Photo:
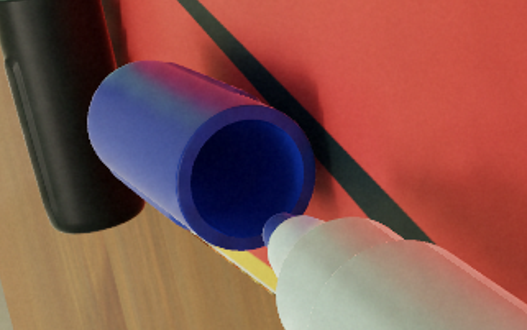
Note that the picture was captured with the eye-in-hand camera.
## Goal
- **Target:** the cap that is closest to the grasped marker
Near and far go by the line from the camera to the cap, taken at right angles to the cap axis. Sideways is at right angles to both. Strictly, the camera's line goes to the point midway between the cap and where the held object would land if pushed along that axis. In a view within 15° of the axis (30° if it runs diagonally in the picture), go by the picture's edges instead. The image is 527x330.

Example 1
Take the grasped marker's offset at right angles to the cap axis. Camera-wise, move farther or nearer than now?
Farther

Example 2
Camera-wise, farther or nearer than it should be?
Nearer

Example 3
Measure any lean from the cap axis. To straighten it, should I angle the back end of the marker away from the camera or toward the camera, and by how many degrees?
Away from the camera, 3.4 degrees

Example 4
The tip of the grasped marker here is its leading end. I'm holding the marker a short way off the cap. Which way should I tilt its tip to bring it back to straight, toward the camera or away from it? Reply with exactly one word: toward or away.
toward

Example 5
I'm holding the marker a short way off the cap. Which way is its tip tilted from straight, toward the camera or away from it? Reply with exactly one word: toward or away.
away

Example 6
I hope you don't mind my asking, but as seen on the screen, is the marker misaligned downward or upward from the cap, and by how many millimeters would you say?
Downward, 2.7 mm

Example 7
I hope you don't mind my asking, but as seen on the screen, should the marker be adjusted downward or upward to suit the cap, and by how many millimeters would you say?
Upward, 2.7 mm

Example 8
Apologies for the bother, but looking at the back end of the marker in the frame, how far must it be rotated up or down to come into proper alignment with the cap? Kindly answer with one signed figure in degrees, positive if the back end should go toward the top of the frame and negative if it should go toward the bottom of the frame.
+3.4°

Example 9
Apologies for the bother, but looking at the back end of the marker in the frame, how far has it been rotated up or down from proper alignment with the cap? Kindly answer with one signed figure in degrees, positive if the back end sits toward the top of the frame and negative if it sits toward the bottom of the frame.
-3.4°

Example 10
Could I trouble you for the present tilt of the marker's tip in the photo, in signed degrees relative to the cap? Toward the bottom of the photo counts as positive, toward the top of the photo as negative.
-3.4°
